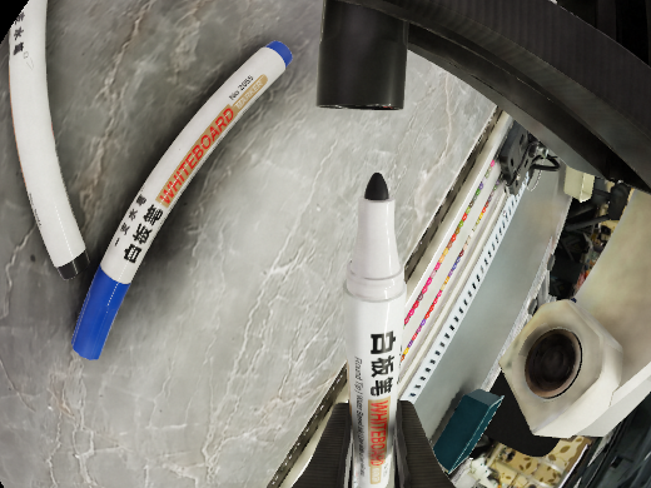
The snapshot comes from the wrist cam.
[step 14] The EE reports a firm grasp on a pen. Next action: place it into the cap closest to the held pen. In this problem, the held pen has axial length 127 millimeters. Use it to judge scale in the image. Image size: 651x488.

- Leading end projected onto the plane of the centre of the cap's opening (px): (380, 110)

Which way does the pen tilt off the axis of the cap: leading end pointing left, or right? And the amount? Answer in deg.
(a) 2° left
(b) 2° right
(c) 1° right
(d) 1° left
a
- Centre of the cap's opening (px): (359, 107)
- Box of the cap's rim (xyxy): [321, 105, 397, 110]
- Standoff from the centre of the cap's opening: 12 mm

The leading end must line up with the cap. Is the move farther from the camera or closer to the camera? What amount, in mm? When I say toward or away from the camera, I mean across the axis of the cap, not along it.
Unclear from this view: probably between 15 mm closer and 1 mm closer. A closer look or another angle would help.
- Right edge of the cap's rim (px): (398, 109)
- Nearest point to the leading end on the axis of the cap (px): (356, 176)
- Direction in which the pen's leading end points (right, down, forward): [0.03, -0.90, -0.44]
